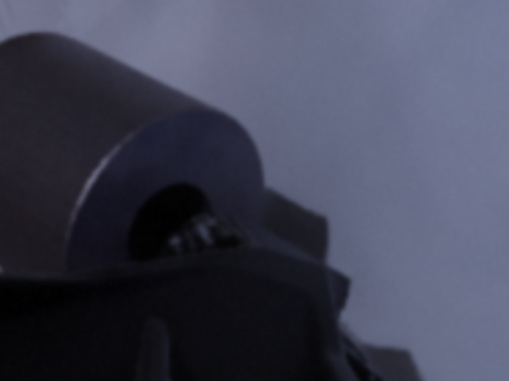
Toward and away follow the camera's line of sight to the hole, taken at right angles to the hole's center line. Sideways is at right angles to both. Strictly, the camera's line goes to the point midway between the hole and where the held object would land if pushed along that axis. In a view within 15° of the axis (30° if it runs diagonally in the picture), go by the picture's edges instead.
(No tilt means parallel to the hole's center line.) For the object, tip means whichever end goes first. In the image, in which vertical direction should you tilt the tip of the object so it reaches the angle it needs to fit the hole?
Down
